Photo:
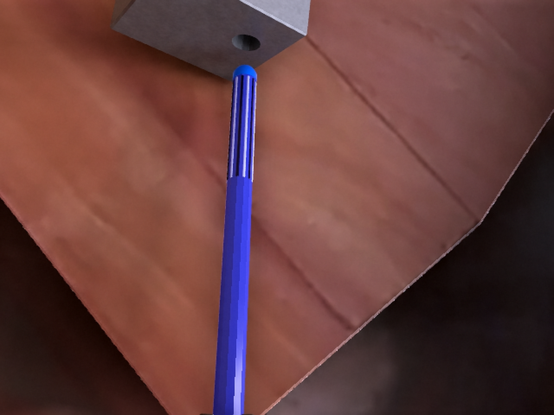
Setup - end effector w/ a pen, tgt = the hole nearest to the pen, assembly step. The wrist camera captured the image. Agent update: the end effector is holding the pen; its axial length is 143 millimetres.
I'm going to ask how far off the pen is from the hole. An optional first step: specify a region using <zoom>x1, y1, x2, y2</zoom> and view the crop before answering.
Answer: <zoom>140, 0, 340, 200</zoom>
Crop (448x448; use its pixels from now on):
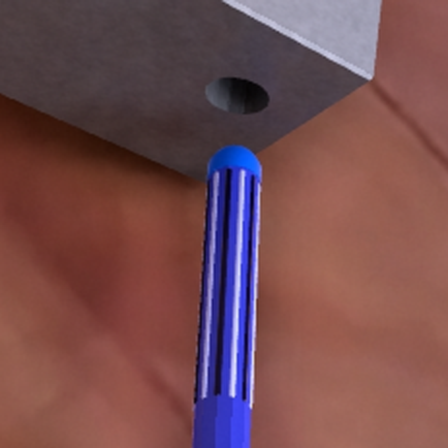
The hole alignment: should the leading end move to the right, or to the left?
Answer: left
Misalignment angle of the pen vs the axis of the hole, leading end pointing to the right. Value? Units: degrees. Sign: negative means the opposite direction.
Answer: -4
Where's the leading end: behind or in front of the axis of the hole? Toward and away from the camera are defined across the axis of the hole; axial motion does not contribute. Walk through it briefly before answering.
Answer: Leading end at [234, 158], hole at [237, 96]
Gap along the axis ≈ 6.4 mm
Pushed straight in, it lands at [240, 114]
Its miss has a component of 17.7 px away from the viewer
Scale that way ≈ 4.27 px/mm
Offset = 17.7 / 4.27 = 4.1 mm
Answer: behind
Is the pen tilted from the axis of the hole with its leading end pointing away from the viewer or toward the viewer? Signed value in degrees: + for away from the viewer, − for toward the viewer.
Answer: 12
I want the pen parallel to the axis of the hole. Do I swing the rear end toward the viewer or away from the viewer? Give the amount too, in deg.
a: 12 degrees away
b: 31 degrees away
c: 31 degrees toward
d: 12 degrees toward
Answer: a
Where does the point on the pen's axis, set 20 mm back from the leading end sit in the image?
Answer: [228, 287]
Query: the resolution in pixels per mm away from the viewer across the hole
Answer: 4.4
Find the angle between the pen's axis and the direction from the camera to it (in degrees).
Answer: 49
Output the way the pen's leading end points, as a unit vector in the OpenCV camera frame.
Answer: [0.01, -0.89, 0.46]
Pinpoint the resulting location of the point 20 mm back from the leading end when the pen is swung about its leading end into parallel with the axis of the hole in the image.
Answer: [214, 302]
